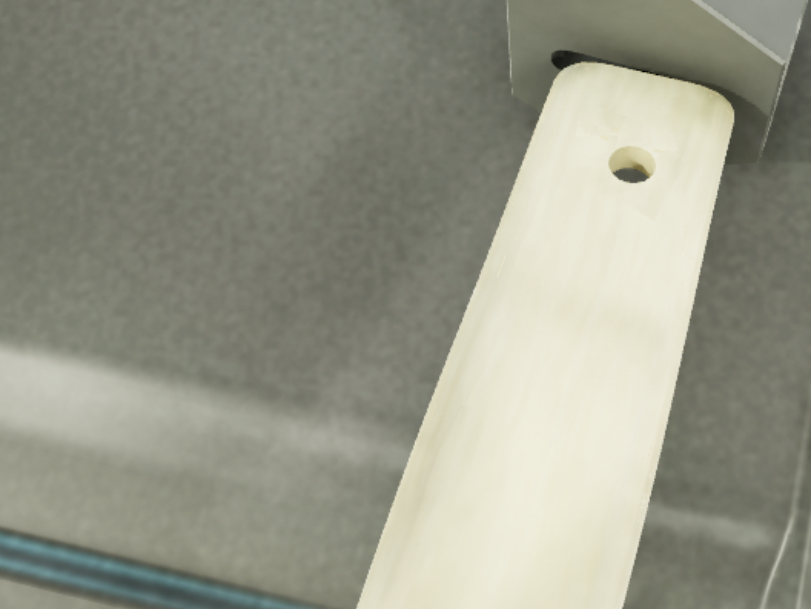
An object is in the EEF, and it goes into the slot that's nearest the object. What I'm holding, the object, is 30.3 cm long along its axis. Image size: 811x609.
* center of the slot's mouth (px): [636, 81]
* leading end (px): [648, 84]
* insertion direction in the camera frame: [0.31, -0.79, 0.53]
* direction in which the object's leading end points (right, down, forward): [0.24, -0.75, 0.62]
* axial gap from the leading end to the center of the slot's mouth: 3 mm
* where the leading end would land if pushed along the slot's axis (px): [654, 69]
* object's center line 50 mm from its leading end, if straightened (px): [530, 387]
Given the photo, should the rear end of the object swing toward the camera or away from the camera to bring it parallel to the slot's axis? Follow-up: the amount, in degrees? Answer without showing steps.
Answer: away, 6.3°
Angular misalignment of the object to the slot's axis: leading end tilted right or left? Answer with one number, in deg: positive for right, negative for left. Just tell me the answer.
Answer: -3.2
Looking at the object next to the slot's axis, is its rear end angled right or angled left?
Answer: right
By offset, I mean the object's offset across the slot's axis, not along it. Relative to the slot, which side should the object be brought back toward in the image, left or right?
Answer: Left
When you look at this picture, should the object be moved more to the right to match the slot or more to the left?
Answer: left
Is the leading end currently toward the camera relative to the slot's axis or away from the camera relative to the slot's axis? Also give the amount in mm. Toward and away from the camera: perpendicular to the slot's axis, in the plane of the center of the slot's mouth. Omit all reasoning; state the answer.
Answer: toward, 4 mm
